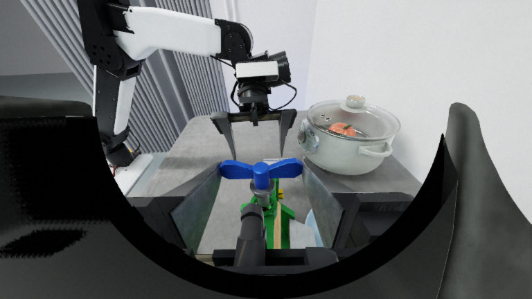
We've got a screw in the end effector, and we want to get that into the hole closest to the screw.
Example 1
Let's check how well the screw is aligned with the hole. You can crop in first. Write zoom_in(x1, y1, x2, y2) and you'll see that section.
zoom_in(220, 140, 320, 240)
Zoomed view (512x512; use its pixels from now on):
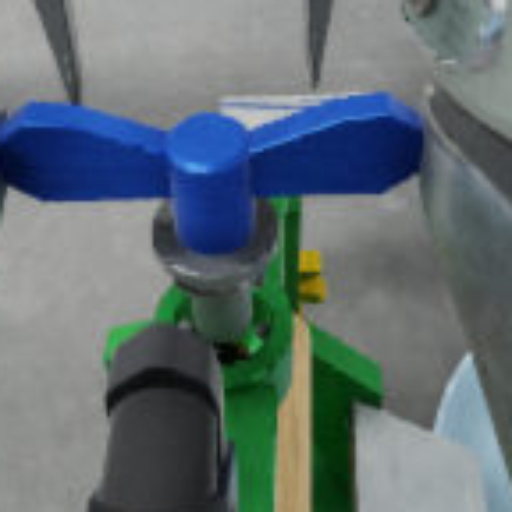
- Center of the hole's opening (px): (223, 319)
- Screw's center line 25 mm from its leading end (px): (216, 242)
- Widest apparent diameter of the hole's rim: 95 px
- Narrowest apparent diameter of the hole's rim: 83 px
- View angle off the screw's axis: 35°

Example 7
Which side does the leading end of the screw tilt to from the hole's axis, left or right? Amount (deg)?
0°
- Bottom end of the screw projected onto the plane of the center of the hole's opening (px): (223, 327)
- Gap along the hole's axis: 3 mm
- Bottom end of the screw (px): (223, 320)

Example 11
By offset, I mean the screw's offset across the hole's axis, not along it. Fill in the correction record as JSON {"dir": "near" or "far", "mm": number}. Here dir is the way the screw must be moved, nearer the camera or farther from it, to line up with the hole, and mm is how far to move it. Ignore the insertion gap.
{"dir": "far", "mm": 2}

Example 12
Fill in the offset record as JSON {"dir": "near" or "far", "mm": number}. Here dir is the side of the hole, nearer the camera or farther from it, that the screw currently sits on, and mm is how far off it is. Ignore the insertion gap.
{"dir": "near", "mm": 2}

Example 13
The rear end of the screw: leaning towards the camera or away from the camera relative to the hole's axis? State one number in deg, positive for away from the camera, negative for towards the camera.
2
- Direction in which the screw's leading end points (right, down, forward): [0.04, 0.80, 0.60]
